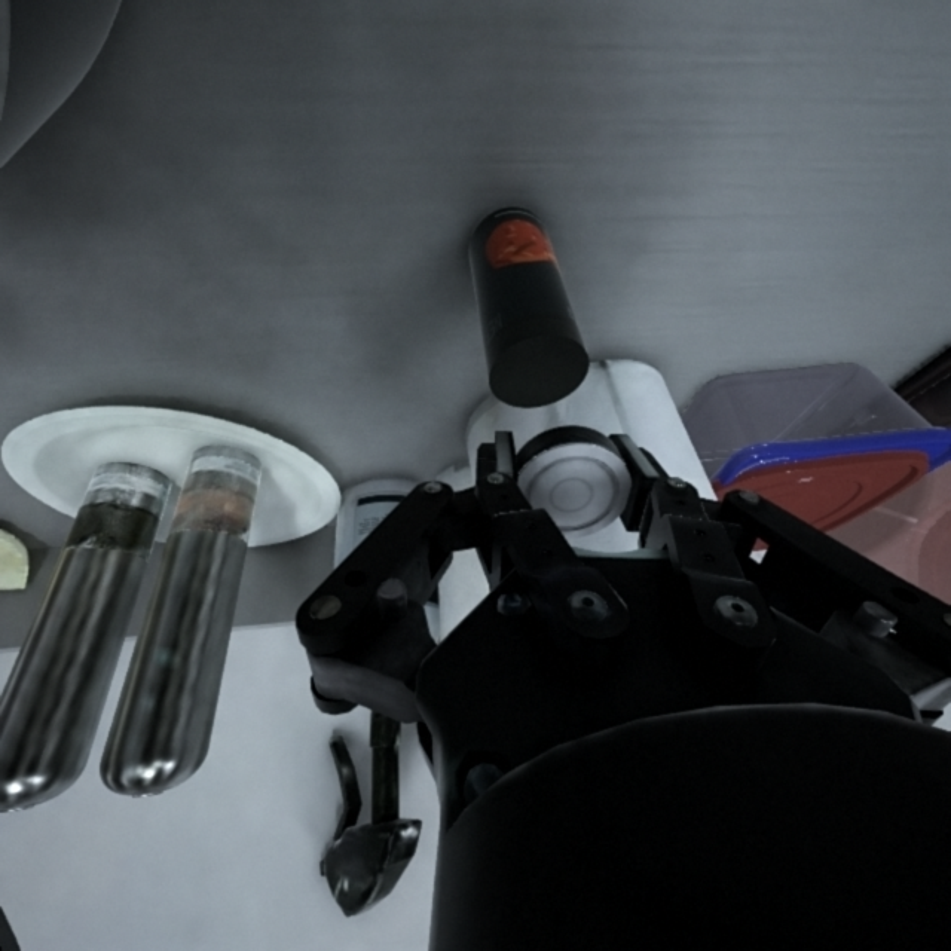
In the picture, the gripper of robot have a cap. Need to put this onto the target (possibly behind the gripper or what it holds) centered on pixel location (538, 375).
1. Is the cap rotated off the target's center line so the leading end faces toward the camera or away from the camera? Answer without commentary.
Away
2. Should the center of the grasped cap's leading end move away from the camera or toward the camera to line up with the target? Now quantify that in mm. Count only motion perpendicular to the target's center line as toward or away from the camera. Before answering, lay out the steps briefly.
Leading end at (565, 474), target at (538, 375)
Gap along the axis ≈ 41.4 mm
Pushed straight on, it lands at (544, 389)
Its miss has a component of 14.9 px away from the camera
Scale that way ≈ 1.64 px/mm
Offset = 14.9 / 1.64 = 9.1 mm
Answer: 9.1 mm toward
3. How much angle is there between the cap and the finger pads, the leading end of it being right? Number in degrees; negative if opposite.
0
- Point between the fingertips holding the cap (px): (556, 452)
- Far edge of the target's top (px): (546, 406)
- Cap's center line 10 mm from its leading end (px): (569, 490)
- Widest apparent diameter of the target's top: 103 px
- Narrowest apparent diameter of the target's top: 69 px
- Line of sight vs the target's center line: 48 degrees
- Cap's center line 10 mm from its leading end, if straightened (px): (571, 498)
